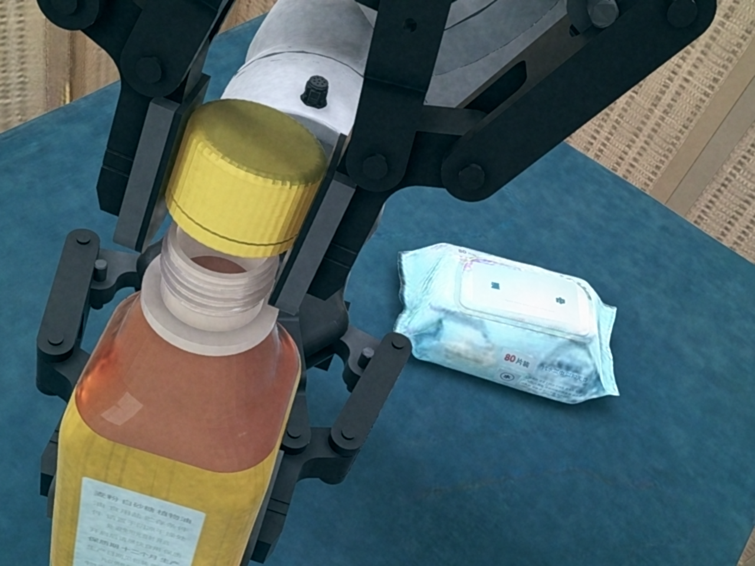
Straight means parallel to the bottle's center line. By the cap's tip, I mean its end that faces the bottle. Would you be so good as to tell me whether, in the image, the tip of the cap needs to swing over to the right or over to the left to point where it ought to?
It needs to swing 6° over to the right.
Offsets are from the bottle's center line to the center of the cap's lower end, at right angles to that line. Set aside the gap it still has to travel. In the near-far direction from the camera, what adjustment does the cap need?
Move it nearer the camera.
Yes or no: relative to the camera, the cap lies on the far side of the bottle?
Yes
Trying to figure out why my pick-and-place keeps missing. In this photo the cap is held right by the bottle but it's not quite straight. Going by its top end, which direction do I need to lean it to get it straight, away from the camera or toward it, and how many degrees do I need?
Toward the camera, 8°
